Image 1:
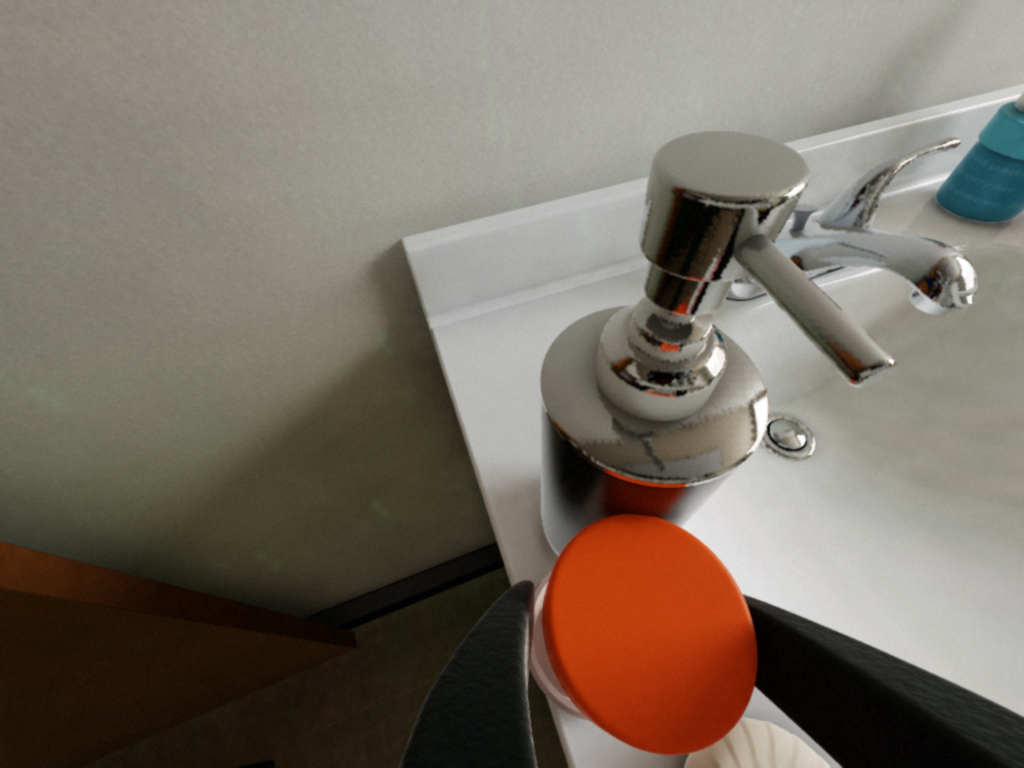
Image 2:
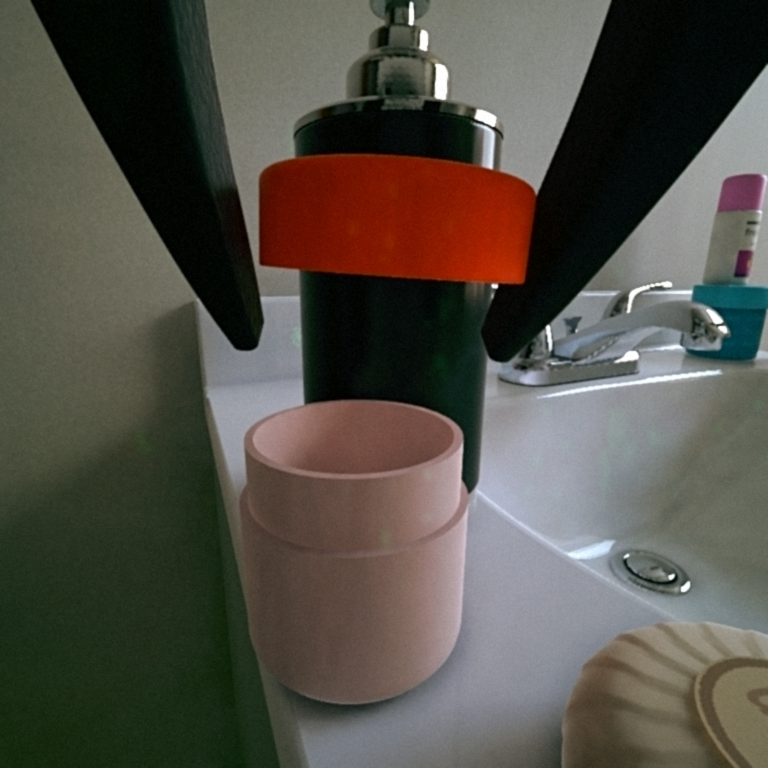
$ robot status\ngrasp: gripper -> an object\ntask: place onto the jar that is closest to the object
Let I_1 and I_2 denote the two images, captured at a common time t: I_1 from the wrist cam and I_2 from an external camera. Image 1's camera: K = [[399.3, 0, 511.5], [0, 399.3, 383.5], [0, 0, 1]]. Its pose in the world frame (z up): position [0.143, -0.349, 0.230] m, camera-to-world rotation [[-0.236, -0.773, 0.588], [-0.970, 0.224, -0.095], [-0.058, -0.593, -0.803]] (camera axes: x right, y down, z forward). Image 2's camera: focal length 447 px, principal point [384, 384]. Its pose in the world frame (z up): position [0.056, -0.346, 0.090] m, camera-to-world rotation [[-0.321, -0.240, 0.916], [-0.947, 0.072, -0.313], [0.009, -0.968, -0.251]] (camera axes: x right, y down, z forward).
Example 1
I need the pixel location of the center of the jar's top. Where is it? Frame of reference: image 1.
[593, 630]
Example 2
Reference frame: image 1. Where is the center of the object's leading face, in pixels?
[633, 622]
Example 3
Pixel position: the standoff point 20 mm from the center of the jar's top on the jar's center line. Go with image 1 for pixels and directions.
[599, 624]
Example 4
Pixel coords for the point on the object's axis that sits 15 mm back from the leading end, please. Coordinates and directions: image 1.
[647, 616]
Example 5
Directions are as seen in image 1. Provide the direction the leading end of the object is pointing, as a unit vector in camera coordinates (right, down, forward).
[0.00, 0.59, 0.81]
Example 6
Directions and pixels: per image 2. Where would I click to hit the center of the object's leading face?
[391, 274]
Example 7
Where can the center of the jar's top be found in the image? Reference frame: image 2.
[355, 430]
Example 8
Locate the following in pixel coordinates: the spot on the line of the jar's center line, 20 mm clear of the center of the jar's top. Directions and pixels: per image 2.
[354, 346]
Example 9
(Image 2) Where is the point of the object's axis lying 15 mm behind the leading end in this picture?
[396, 199]
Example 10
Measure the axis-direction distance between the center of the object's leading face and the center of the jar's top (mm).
35.9 mm
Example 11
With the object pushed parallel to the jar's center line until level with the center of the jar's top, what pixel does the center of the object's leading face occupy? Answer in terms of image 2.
[389, 431]
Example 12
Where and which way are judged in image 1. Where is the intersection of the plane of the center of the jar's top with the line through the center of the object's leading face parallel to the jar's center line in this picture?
[615, 633]
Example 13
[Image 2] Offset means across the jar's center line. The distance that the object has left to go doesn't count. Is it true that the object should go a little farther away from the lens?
Yes
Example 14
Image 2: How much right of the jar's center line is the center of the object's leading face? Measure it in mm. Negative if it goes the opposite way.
8.1
